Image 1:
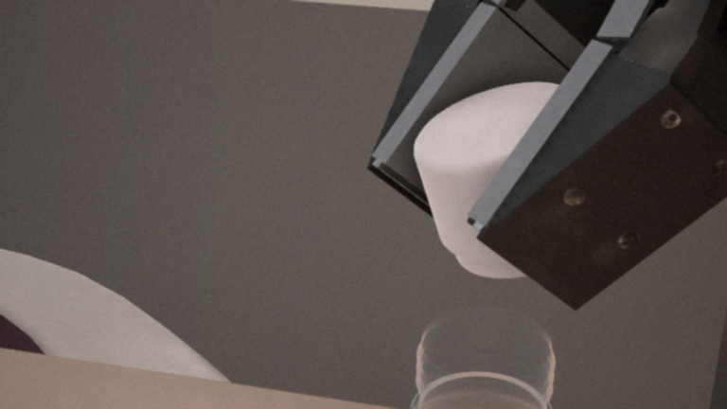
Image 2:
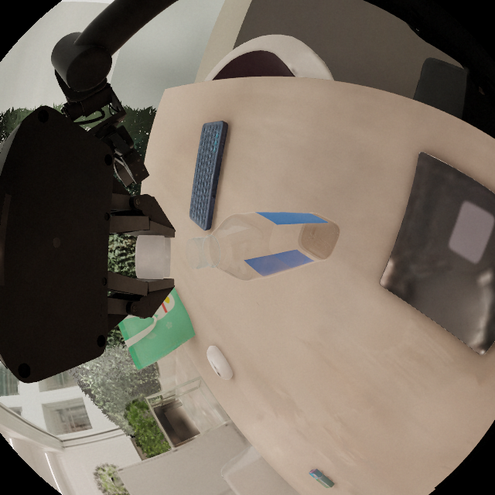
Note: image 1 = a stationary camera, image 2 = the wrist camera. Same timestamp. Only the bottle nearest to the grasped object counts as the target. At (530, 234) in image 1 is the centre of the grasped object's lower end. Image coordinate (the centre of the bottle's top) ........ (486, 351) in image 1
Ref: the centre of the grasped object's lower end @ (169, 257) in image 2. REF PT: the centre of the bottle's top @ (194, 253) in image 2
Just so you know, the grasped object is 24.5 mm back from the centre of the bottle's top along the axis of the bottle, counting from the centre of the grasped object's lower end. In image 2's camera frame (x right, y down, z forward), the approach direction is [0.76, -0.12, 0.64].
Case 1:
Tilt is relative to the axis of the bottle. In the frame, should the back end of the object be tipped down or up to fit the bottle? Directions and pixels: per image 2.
down
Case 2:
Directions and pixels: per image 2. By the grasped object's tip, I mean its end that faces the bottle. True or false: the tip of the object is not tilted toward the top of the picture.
True
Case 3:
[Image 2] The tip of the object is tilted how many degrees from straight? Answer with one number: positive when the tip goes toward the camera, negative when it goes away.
+16°
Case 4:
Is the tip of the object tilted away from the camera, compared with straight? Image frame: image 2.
No
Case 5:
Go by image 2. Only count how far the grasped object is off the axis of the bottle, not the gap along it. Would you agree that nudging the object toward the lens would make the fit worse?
Yes
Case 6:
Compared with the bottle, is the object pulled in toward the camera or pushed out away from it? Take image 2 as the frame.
Pulled in
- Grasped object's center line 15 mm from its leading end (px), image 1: (509, 166)
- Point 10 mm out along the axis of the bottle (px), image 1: (488, 308)
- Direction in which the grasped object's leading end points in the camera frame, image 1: [0.31, 0.84, 0.44]
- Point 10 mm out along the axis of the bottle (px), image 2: (183, 255)
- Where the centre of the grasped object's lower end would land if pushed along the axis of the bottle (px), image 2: (198, 253)
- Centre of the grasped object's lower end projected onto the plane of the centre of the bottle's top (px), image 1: (522, 342)
